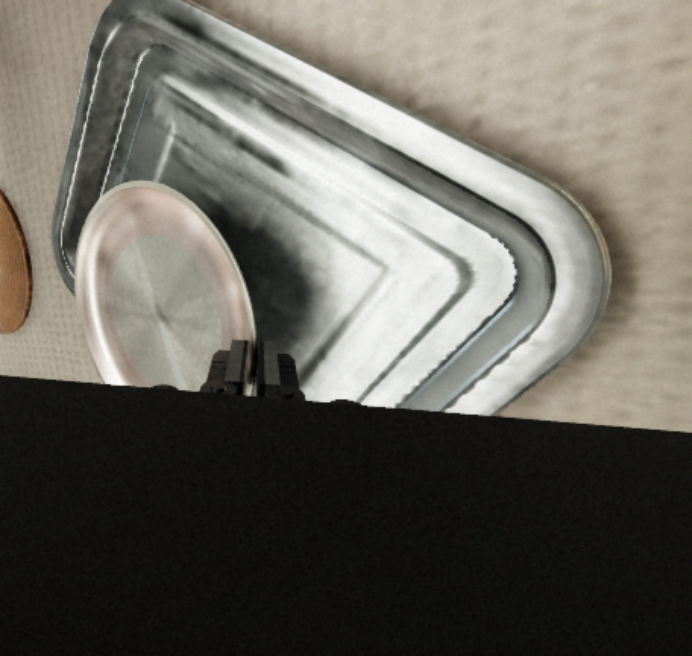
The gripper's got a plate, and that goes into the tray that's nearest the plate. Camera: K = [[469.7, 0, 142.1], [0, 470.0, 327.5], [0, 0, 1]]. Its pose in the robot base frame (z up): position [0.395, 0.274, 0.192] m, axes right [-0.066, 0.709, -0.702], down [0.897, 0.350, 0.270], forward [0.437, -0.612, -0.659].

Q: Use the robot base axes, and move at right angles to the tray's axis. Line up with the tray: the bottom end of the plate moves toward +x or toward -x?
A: -x
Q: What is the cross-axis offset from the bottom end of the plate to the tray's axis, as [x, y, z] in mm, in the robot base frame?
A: [-33.2, 17.5, 0.0]
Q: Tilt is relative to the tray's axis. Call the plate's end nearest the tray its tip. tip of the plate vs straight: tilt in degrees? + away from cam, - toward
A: -5°
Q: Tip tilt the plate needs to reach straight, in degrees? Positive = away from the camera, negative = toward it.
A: +5°
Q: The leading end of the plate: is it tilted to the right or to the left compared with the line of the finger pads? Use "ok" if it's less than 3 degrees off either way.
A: right
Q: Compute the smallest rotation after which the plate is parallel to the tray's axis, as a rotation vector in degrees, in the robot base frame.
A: [-6, -1, 0]
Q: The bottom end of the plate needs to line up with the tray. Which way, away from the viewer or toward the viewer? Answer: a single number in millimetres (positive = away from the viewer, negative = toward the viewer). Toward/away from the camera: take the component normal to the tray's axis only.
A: -32
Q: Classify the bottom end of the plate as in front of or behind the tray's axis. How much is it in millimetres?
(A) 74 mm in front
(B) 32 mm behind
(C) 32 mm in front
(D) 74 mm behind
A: B
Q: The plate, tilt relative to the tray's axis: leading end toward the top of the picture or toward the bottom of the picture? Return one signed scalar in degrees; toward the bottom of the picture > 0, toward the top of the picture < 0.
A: 2
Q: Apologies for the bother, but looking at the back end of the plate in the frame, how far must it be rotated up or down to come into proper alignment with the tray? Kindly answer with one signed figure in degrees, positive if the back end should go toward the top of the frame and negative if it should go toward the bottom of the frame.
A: -2°
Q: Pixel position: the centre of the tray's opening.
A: [214, 261]
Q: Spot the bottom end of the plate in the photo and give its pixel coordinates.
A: [160, 317]
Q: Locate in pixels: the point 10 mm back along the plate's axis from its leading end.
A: [146, 321]
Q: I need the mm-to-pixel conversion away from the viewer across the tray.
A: 1.6
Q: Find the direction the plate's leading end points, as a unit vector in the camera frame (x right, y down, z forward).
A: [0.77, -0.25, 0.59]
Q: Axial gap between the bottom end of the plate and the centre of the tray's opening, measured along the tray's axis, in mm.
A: 18 mm
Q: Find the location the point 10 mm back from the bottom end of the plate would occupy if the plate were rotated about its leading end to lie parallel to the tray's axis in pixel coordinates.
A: [147, 322]
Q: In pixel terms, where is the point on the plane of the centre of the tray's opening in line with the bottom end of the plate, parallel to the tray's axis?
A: [181, 309]
